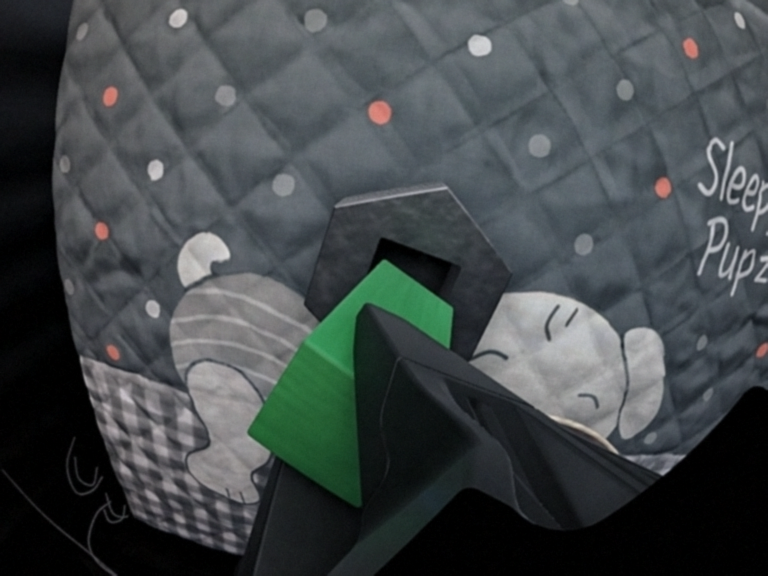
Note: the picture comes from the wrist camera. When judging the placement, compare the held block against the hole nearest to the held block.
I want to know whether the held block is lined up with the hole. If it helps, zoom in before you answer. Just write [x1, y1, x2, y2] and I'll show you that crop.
[200, 160, 610, 570]
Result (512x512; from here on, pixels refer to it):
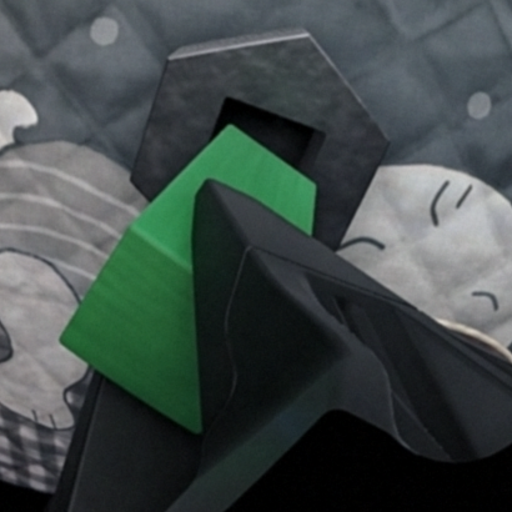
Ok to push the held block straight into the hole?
No. Swing the held block's back end 8.1° to the right and 3.9° further from the camera, pivoting on its leading end. Roll it 13.6° anticlockwise, as seen from its back end. Move the held block 3 mm to the right and 6 mm nearer to the camera. Then guide it straight in.
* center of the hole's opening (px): [258, 161]
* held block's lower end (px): [244, 193]
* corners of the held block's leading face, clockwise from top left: [230, 122], [317, 185], [257, 259], [175, 201]
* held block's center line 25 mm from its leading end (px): [225, 230]
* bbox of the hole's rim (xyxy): [191, 95, 327, 222]
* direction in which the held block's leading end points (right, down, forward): [0.20, -0.27, 0.94]
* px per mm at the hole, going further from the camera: 3.4
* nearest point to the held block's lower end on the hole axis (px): [258, 172]
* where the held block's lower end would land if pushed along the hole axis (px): [245, 182]
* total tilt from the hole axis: 9.0°
